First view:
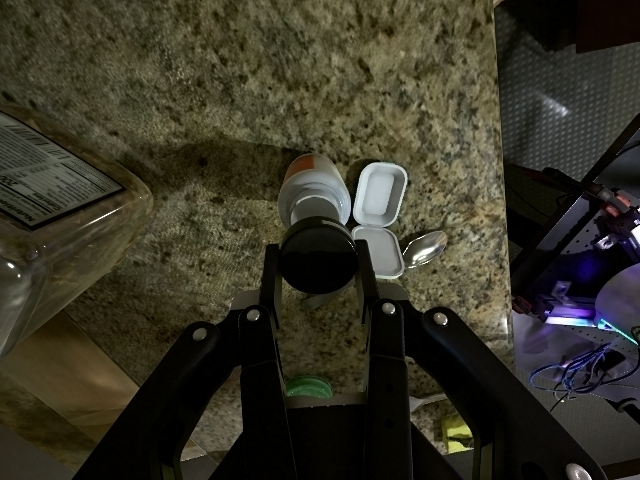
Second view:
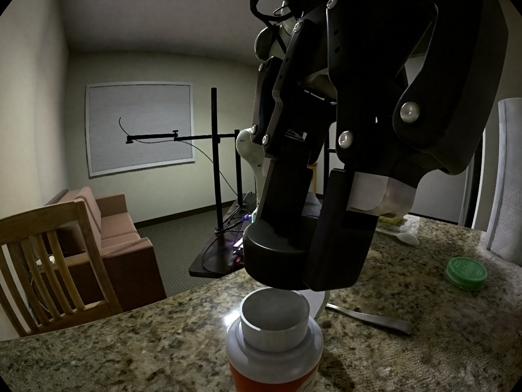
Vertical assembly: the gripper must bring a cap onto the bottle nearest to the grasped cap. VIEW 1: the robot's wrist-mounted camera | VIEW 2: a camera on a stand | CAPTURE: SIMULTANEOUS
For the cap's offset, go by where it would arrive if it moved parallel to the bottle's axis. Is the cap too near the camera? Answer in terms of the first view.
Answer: No
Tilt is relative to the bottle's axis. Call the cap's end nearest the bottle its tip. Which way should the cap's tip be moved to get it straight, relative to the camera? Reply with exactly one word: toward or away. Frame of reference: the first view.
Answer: away
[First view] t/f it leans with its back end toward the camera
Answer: false
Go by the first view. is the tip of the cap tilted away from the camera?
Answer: no
